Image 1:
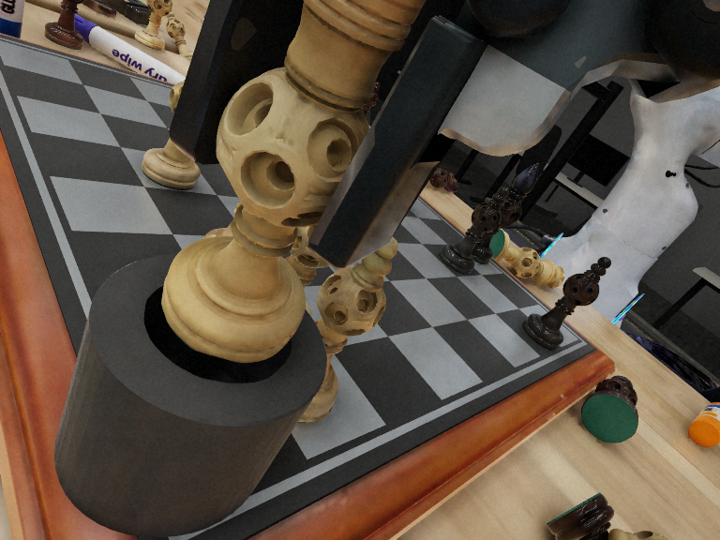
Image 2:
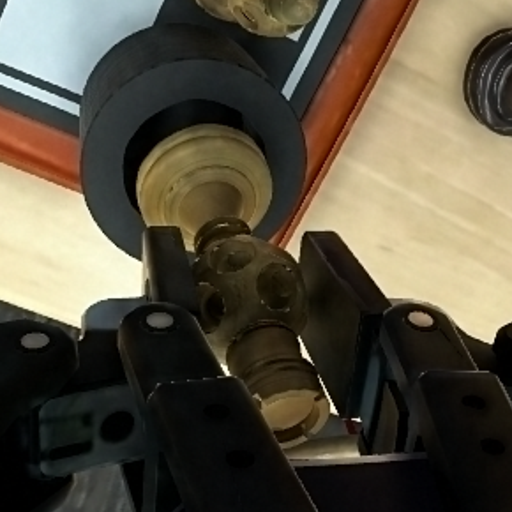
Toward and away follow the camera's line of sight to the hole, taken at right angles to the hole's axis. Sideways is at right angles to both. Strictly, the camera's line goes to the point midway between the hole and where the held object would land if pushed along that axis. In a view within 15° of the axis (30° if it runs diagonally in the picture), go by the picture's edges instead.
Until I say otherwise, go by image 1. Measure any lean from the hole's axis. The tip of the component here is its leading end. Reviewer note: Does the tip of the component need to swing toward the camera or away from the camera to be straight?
The tip needs to swing 13° toward the camera.
